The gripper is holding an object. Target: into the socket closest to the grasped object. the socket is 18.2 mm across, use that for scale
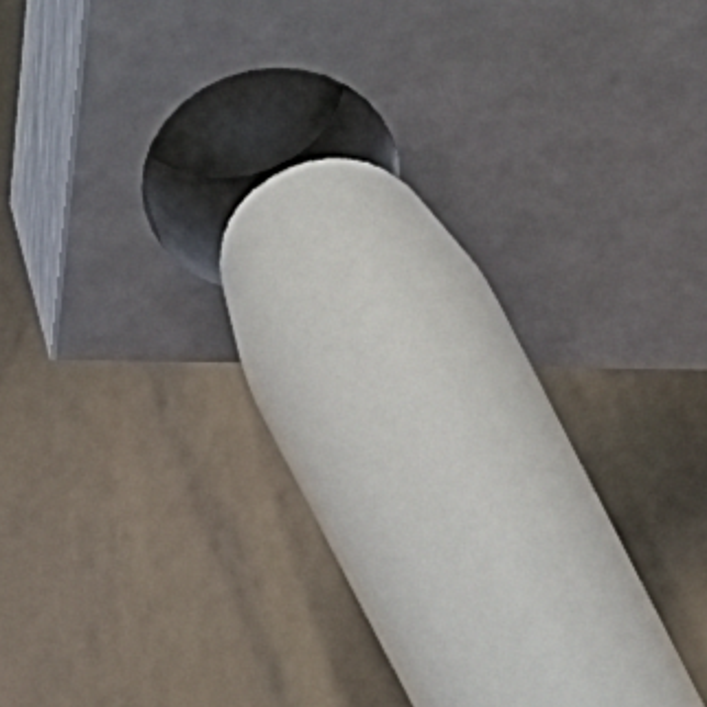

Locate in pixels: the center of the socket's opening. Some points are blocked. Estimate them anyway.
(273, 182)

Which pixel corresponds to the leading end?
(315, 229)

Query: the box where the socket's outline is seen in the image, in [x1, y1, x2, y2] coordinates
[141, 67, 399, 291]

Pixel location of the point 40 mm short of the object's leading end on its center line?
(496, 586)

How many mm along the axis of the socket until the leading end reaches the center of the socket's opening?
8 mm

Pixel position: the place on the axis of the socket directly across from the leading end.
(295, 236)

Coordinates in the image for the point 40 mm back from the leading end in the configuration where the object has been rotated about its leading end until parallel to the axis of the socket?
(454, 552)

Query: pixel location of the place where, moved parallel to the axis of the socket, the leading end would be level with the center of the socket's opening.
(292, 174)

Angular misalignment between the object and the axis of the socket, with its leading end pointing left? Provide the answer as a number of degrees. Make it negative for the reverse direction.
2

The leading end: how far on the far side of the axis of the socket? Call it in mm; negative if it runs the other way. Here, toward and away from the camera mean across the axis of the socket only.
0

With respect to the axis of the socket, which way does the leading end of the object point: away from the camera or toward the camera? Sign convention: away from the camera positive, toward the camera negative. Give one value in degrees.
-5

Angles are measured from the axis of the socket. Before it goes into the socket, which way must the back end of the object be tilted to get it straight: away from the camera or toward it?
The back end must be tilted 5° toward the camera.
